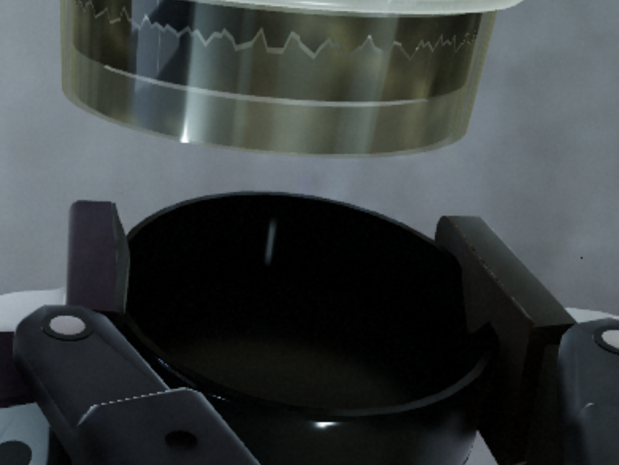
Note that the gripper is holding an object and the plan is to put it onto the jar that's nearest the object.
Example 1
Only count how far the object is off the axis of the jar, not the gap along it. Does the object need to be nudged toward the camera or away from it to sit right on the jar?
Toward it
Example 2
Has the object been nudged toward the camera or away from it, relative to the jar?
Away from it
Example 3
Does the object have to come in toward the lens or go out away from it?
in
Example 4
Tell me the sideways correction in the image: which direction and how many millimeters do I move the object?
Left, 8.0 mm
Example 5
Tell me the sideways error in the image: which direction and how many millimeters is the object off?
Right, 8.0 mm
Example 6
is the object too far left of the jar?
no
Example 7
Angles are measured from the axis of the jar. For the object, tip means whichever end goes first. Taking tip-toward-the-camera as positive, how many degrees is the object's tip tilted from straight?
10 degrees
